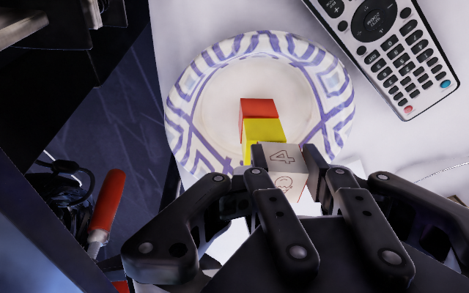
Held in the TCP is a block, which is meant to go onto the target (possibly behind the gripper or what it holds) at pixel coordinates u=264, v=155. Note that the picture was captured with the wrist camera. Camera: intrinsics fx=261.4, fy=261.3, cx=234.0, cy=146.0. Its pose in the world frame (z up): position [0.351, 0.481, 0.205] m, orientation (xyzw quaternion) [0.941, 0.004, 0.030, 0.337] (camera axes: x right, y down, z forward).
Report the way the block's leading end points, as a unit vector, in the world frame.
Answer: [0.01, -0.01, -1.00]
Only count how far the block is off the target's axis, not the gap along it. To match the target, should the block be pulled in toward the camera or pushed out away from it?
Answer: Pushed out
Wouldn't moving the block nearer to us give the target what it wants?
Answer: No
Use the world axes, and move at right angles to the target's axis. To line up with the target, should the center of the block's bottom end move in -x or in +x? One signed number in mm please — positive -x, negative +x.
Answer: 4.6
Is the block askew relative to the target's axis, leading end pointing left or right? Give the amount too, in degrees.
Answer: 0°
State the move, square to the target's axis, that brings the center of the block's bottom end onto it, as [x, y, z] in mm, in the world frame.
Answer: [-4.6, -5.0, 0.0]
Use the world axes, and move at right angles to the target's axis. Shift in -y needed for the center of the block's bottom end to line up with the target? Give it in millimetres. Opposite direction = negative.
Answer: 5.0
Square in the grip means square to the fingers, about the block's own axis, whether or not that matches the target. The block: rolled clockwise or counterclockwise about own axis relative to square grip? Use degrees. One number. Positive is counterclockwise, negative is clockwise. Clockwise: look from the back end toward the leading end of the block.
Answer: -7
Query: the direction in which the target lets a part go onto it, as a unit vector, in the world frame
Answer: [0.00, 0.00, -1.00]
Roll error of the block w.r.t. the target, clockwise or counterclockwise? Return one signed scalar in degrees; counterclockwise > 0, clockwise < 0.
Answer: -5
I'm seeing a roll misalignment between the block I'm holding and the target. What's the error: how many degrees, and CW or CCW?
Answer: 5° CW
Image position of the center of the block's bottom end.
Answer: (273, 157)
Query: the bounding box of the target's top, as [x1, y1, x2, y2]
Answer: [244, 140, 287, 170]
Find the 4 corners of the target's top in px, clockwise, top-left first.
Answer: (246, 140), (287, 140), (281, 169), (244, 170)
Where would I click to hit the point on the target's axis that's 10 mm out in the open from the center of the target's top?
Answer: (266, 165)
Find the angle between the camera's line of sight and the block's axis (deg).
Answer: 43°
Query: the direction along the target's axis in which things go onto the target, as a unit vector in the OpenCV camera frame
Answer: [-0.05, -0.63, 0.77]
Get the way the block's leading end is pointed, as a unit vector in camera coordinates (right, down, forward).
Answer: [-0.04, -0.63, 0.78]
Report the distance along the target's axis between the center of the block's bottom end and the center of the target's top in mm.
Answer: 7.6 mm
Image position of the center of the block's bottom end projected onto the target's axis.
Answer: (266, 162)
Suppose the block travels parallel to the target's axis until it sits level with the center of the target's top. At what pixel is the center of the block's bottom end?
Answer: (271, 150)
